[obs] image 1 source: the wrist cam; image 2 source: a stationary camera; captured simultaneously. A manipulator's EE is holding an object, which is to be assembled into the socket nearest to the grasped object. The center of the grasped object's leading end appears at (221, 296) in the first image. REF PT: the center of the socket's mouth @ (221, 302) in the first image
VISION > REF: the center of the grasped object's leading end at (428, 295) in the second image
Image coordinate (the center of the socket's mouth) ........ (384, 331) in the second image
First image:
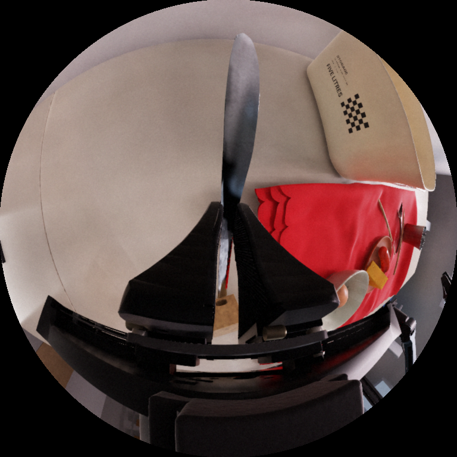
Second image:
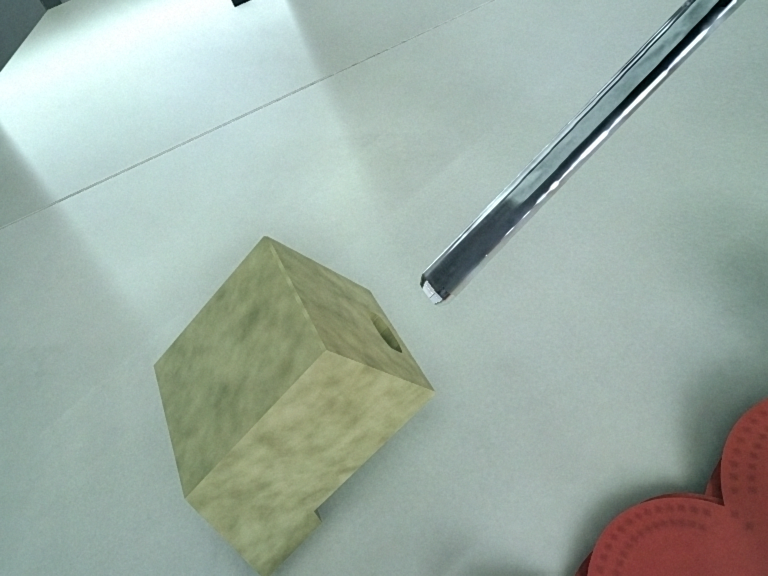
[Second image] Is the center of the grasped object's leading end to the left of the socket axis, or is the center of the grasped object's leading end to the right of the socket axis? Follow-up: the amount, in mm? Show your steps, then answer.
Leading end at (428, 295), socket at (384, 331)
Gap along the axis ≈ 13.8 mm
Pushed straight in, it lands at (390, 334)
Its miss has a component of 6.7 px right
Scale that way ≈ 4.12 px/mm
Offset = 6.7 / 4.12 = 1.6 mm
So: 1.6 mm right

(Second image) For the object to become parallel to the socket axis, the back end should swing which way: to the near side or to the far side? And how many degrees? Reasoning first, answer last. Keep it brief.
If it were straight, the object would be seen about 79° from end-on
It's seen about 78° from end-on
Its back end leans 79 - 78 = 1° to the near side, so its leading end points to the far side
So: 1 deg to the far side

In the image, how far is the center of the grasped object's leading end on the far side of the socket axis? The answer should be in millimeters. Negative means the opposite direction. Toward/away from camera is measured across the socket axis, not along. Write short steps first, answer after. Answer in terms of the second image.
The second image: leading end at (428, 295), socket at (384, 331)
The first image: leading end at (221, 296), socket at (221, 302)
Let g be the gap along the axis, d the offset away from the second image's camera, and s the offset to the right in the second image
s ≈ 1.6 mm
In the second image it looks 13.5 mm out along the axis: 0.96 g + 0.29 d = 13.5
In the first image it looks 0.0 mm across the axis (right is positive): -0.88 d + 0.48 s = 0.0
Solving: g = 13.8 mm, d = 0.9 mm
So: +0.9
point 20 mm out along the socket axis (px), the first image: (221, 295)
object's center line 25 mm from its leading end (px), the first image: (222, 285)
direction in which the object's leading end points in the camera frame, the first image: [-0.07, 0.76, 0.64]
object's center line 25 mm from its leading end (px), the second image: (504, 218)
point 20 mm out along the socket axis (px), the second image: (441, 272)
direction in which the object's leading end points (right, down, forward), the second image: [-0.67, 0.70, 0.25]
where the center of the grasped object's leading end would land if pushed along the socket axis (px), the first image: (221, 301)

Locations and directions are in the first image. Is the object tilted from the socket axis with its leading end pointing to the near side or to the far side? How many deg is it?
0 deg
